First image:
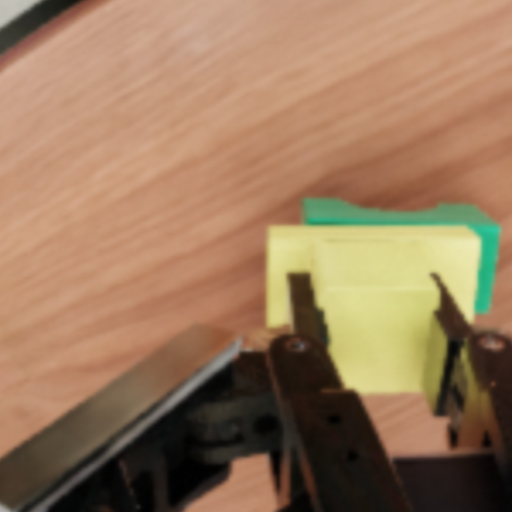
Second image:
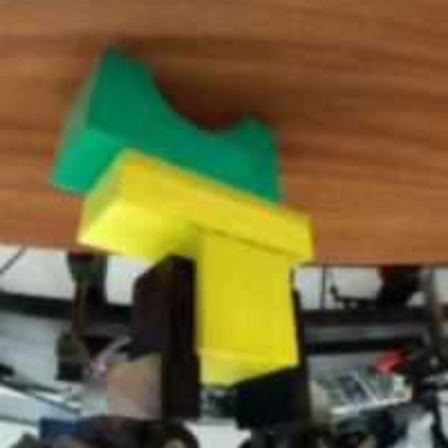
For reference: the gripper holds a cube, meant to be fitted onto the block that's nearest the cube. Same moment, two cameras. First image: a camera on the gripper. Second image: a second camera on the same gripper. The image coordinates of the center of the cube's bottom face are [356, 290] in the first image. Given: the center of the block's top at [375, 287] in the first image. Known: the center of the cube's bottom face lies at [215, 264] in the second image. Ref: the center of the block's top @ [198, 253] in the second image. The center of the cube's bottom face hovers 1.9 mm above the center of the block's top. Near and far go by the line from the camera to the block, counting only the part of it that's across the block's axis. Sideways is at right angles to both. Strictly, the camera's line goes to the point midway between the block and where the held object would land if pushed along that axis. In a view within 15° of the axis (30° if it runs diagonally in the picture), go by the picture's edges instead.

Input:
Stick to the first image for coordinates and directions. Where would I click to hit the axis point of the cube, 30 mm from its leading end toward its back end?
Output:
[373, 344]
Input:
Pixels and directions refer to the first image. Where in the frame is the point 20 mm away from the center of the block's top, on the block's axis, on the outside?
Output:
[386, 315]
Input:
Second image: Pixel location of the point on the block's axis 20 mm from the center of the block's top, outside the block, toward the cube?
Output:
[197, 325]
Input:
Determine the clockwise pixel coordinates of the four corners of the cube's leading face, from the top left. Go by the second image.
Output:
[144, 270], [199, 226], [289, 256], [226, 292]
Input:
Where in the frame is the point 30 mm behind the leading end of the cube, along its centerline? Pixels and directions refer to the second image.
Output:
[218, 371]
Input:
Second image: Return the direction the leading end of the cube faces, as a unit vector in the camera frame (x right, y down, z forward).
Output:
[-0.03, -0.79, 0.61]
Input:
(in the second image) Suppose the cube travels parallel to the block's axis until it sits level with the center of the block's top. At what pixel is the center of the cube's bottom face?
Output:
[215, 258]
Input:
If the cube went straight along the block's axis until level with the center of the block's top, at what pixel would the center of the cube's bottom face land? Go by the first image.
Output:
[355, 287]
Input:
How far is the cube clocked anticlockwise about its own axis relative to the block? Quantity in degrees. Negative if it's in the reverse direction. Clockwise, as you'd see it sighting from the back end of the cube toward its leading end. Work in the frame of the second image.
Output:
-1
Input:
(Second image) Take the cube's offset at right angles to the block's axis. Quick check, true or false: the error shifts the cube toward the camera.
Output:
False
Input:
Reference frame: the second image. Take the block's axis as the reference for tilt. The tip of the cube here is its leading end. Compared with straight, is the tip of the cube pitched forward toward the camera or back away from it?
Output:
The tip is pitched back away from the camera.
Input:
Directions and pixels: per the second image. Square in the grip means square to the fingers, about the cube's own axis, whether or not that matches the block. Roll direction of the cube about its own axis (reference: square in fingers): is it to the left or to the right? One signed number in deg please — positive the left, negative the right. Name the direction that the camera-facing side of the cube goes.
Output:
0
